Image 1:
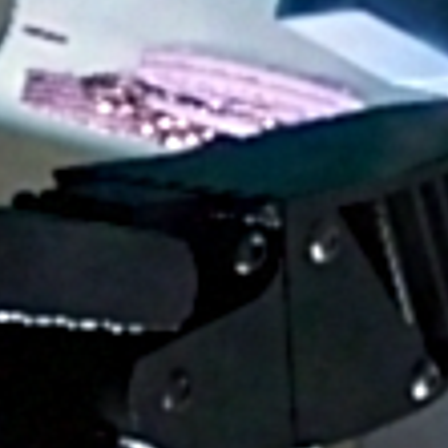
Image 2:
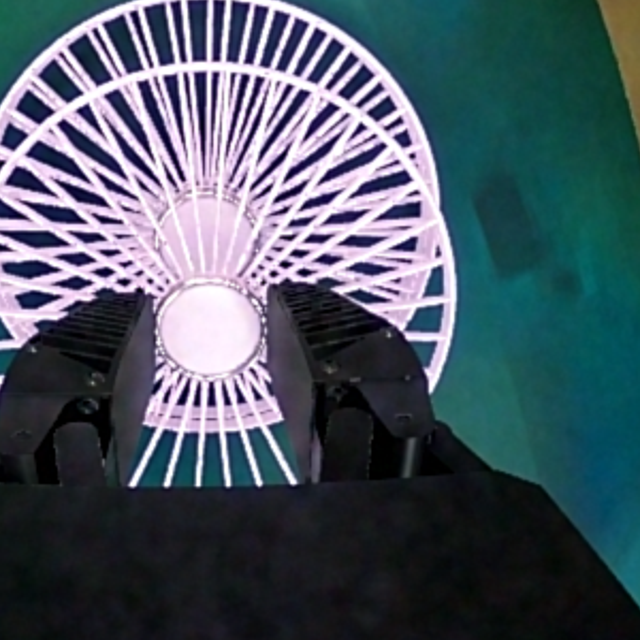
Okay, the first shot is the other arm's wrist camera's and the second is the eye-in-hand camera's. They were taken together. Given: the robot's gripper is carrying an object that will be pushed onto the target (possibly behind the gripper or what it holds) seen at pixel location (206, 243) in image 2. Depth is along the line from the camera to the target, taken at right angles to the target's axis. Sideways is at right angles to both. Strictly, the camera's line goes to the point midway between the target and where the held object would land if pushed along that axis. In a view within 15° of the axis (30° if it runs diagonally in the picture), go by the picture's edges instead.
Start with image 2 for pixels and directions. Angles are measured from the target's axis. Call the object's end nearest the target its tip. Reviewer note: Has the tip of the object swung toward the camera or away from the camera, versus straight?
The tip has swung 5° away from the camera.

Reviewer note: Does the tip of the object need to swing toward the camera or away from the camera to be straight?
The tip needs to swing 5° toward the camera.

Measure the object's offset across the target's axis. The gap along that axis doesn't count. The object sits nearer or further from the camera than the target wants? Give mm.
Further, 18.8 mm.

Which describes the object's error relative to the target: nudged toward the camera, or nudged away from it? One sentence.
It's nudged away from the camera.

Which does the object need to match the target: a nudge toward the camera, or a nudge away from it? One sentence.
It needs a nudge toward the camera.
